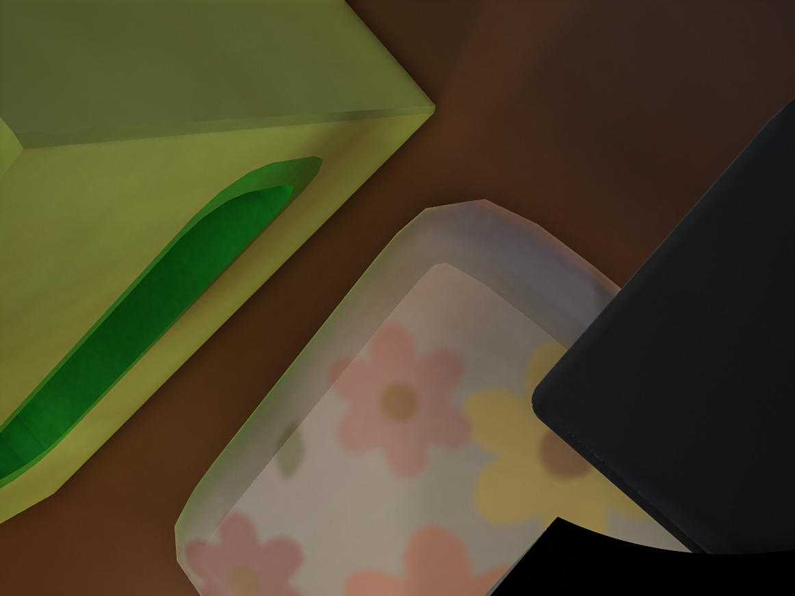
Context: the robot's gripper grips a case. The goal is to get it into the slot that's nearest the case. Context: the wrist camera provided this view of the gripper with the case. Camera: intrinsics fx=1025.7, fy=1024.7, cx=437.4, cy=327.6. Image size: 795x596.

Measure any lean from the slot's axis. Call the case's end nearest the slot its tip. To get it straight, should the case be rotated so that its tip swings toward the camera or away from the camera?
Toward the camera
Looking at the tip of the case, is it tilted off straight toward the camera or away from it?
Away
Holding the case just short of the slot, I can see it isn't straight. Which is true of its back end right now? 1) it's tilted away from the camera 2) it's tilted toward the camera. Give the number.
2
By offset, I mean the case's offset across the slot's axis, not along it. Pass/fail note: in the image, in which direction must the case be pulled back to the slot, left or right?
Left
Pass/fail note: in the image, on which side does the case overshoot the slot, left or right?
Right
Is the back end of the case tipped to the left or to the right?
right
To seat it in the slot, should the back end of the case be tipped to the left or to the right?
left
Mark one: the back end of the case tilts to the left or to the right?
right
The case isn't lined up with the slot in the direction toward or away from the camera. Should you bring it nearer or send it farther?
Farther
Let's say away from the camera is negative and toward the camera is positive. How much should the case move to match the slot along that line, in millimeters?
-6.3 mm
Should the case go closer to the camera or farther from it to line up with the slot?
Farther
